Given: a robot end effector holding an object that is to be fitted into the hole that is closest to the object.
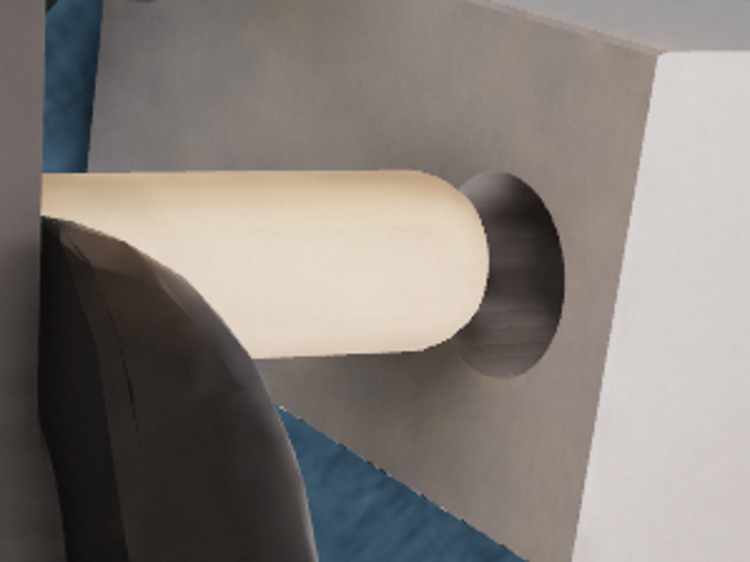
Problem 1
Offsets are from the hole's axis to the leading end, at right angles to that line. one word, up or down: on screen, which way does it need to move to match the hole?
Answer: down

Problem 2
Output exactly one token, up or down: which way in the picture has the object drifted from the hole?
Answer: up

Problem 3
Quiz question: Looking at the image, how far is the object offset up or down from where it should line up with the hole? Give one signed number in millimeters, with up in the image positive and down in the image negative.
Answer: +1.5 mm

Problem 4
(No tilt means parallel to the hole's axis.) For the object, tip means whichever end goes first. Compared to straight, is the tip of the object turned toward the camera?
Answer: Yes

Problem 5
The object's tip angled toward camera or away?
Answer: toward
